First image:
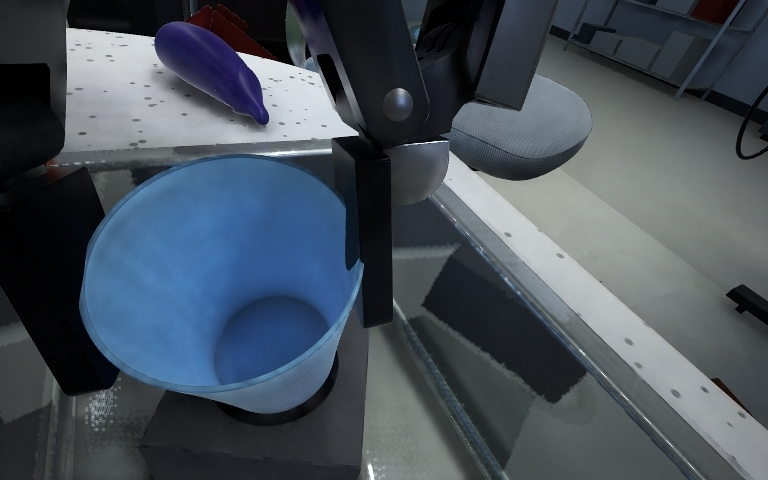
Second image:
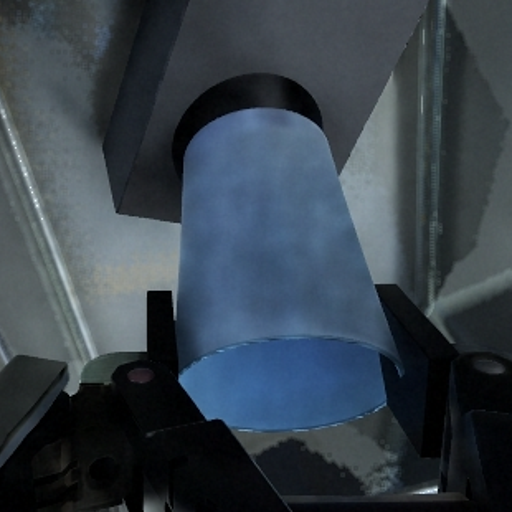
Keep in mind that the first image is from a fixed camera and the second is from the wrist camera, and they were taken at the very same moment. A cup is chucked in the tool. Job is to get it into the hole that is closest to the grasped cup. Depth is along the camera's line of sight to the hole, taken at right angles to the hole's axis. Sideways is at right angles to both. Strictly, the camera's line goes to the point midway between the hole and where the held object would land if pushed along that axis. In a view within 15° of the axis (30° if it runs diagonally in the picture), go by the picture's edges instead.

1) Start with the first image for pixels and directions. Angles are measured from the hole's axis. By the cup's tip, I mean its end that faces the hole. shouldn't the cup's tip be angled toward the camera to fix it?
yes
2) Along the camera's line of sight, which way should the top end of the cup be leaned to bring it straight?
Away from the camera
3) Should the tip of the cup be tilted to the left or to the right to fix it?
The tip should be tilted to the left.
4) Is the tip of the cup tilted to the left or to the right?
The tip is tilted to the right.
